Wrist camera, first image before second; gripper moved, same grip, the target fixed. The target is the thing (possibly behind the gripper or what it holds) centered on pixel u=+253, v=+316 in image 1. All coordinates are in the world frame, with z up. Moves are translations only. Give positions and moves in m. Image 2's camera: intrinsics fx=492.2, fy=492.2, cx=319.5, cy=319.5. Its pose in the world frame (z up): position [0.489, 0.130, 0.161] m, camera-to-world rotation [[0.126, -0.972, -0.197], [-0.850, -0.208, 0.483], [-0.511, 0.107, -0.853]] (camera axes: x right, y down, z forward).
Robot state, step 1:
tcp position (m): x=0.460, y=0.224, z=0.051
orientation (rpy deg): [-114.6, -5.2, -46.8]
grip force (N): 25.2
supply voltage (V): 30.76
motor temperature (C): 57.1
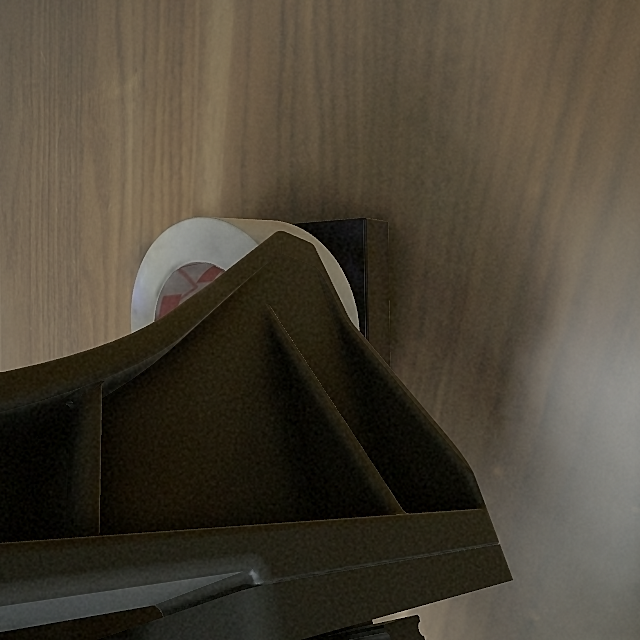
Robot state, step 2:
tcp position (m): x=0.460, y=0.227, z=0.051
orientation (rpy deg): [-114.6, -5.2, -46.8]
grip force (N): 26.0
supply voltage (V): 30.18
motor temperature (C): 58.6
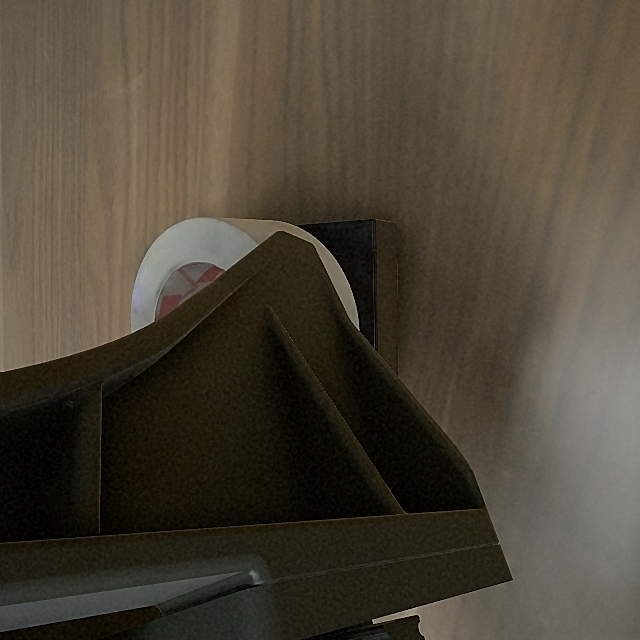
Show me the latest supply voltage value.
30.18 V

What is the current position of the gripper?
x=0.460, y=0.227, z=0.051

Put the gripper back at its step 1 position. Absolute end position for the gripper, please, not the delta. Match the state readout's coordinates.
x=0.460, y=0.224, z=0.051
